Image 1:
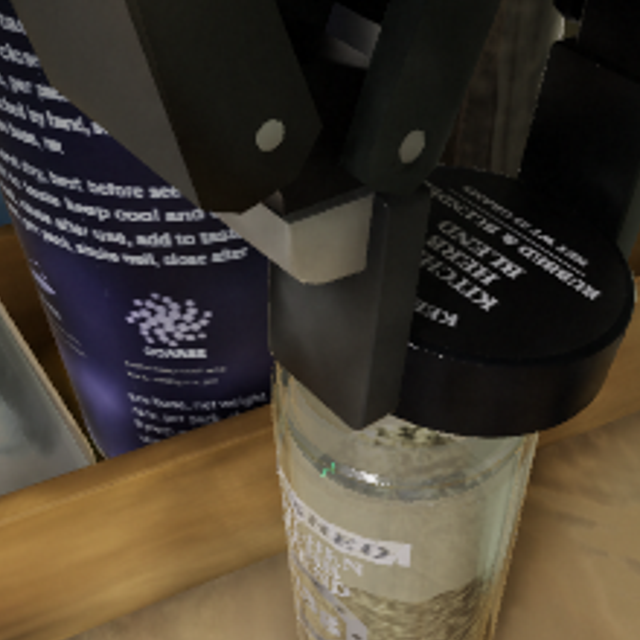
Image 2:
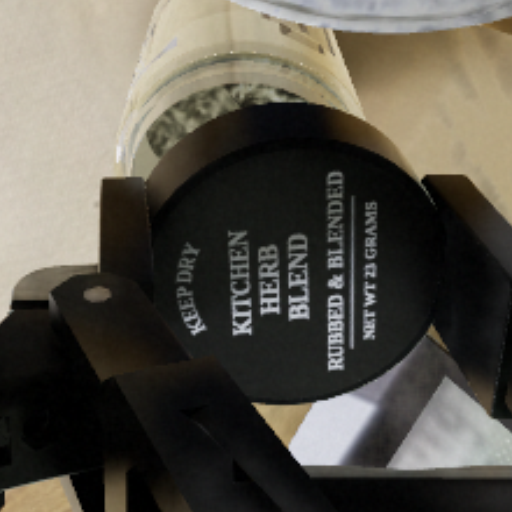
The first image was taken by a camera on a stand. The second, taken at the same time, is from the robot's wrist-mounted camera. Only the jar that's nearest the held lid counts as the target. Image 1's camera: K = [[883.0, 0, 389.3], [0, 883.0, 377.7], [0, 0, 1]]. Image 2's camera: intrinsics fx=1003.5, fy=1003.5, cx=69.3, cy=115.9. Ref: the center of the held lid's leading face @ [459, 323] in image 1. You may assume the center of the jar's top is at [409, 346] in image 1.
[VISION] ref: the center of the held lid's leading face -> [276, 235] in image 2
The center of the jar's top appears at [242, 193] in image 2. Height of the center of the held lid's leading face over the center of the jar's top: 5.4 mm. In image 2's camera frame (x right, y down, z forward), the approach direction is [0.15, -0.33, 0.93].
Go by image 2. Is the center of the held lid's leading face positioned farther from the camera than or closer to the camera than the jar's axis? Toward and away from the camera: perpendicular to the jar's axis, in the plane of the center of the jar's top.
farther

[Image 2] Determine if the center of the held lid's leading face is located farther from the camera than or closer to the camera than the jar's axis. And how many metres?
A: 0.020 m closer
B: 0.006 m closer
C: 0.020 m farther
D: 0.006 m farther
D

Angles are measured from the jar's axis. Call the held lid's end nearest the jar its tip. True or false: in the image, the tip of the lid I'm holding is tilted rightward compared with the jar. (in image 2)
False

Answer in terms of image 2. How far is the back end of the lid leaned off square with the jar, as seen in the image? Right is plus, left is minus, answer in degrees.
7°

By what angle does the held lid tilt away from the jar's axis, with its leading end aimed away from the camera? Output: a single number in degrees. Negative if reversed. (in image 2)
-4

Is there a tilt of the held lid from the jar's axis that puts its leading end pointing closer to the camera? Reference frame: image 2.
yes
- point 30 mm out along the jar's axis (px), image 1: [417, 195]
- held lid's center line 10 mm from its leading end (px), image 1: [472, 274]
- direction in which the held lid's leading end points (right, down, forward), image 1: [-0.15, 0.70, 0.70]
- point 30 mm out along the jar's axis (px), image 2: [244, 277]
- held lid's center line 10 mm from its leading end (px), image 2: [287, 267]
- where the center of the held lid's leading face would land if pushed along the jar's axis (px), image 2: [275, 222]
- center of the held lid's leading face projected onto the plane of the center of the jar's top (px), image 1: [456, 346]

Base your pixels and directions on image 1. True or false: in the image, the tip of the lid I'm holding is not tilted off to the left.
False

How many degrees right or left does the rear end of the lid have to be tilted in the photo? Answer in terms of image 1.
7° left.
